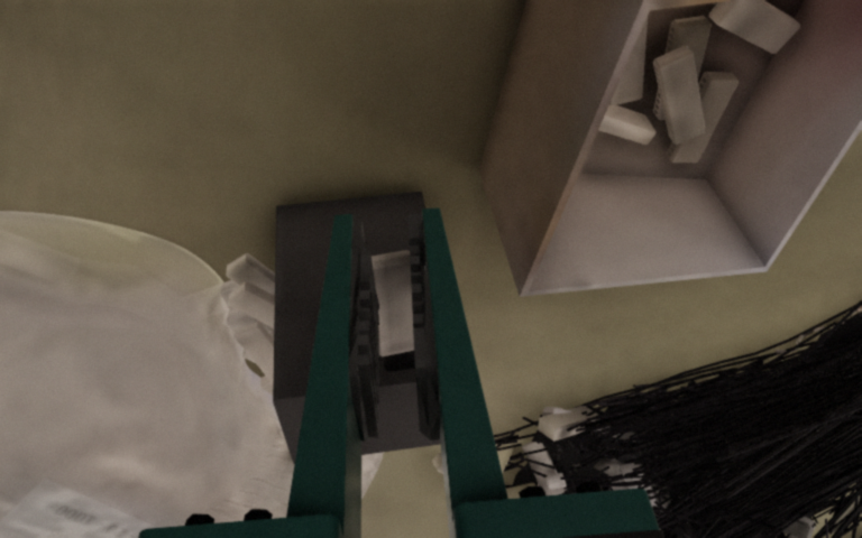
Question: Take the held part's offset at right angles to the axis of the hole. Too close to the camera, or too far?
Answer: Too far.
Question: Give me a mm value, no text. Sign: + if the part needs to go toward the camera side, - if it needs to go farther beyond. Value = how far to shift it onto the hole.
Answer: 3.2
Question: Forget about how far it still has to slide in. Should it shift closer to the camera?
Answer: Yes
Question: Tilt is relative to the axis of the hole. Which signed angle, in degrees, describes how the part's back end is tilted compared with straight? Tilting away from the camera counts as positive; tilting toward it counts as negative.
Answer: +5.6°
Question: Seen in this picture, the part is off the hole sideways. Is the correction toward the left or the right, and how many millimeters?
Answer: Toward the right, 1.9 mm
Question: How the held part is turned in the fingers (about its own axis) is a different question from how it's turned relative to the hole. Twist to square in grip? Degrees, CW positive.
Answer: +11.0°
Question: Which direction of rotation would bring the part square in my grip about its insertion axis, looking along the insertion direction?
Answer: Clockwise
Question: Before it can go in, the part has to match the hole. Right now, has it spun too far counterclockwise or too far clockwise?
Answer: counterclockwise
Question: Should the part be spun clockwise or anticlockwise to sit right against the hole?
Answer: clockwise
